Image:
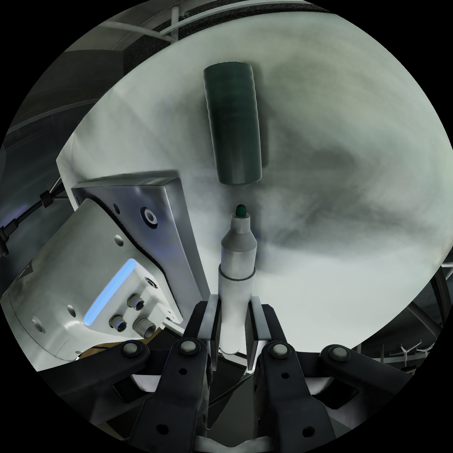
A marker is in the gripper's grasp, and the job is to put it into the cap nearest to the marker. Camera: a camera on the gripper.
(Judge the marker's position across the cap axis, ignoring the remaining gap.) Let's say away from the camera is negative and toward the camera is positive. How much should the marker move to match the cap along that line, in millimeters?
-6.8 mm
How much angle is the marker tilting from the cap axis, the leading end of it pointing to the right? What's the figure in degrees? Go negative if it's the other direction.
+7
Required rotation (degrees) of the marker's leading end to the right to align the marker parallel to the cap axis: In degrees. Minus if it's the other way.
-7
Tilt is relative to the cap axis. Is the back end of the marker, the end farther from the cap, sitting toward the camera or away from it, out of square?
Toward the camera
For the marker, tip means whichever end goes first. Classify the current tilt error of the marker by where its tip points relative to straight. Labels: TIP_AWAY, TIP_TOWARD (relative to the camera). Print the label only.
TIP_AWAY
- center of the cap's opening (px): (239, 178)
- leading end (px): (241, 204)
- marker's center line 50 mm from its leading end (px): (234, 295)
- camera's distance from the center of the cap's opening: 6.4 cm
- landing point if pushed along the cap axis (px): (239, 184)
